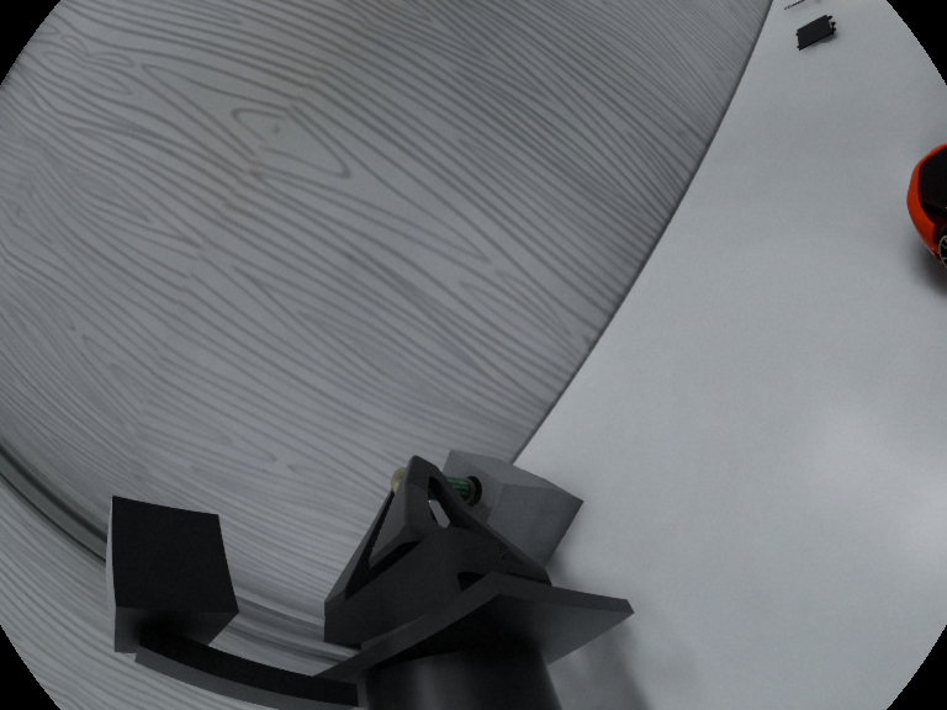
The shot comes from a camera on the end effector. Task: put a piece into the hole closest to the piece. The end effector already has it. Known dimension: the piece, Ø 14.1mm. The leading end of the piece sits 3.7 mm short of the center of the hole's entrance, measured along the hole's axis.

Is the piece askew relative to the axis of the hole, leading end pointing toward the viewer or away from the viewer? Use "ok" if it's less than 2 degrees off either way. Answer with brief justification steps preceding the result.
Leading end at (465, 491)
50 mm back along its center line: (399, 481)
If it were straight, that would be at (388, 481)
The difference has a component of 9.5 px toward the viewer
At about 1.16 px/mm, that's 9.5 / 1.16 = 8.2 mm
Its tail end leans asin(8.2 / 50) = 9° that way, so its leading end points away from the viewer
So: Away
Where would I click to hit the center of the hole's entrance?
(470, 491)
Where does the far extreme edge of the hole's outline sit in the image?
(459, 490)
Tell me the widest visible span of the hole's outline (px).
31 px
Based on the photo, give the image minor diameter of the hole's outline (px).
22 px
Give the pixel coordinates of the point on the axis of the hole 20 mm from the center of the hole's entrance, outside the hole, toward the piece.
(443, 488)
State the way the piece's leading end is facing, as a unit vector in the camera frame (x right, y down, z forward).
[0.59, 0.35, 0.73]
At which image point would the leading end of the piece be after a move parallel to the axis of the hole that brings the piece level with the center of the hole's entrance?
(470, 491)
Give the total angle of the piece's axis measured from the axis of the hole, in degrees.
9 degrees
